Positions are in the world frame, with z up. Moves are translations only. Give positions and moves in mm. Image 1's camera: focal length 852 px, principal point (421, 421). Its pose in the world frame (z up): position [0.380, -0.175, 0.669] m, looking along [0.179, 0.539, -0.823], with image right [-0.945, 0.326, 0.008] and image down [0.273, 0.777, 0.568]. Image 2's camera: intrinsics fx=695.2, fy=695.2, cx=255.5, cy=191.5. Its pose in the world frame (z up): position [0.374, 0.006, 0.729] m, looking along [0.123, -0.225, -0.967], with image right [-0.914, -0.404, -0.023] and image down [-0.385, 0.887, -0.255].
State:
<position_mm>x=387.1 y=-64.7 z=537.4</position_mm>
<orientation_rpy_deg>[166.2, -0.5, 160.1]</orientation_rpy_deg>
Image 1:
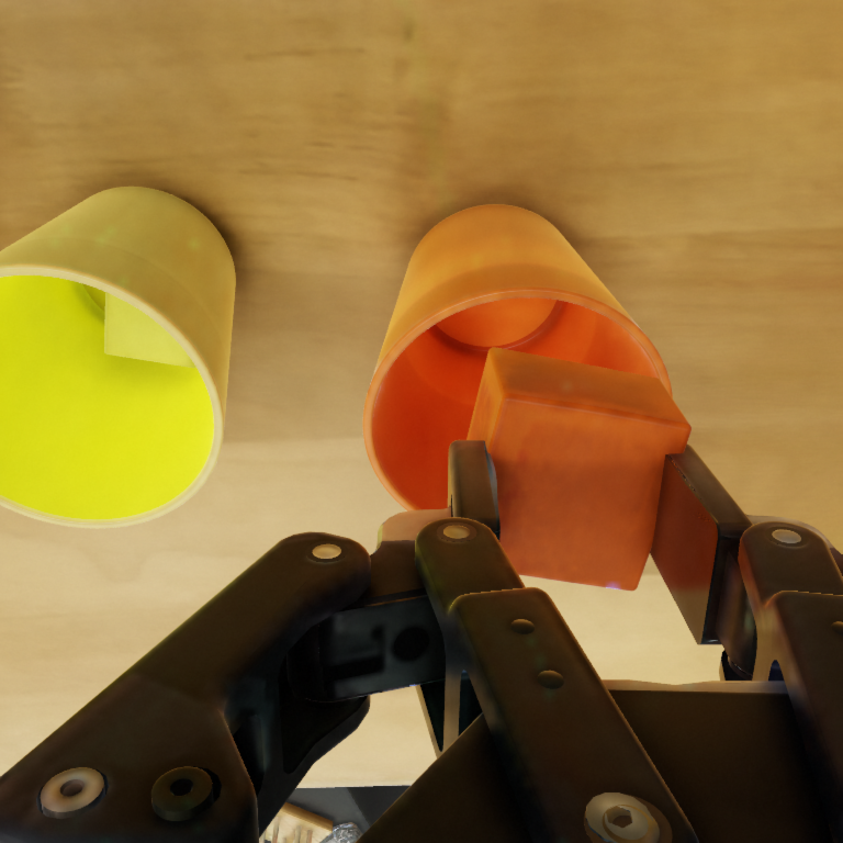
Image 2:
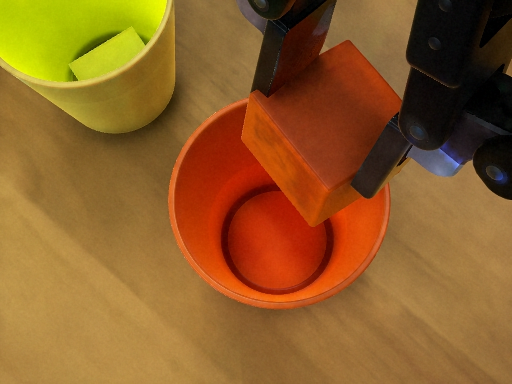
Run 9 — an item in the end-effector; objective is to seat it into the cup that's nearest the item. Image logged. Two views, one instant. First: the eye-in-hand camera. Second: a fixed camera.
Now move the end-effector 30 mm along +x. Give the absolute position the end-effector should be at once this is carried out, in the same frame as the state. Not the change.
x=417.1 y=-64.7 z=537.4

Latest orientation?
[166.2, -0.5, 160.1]
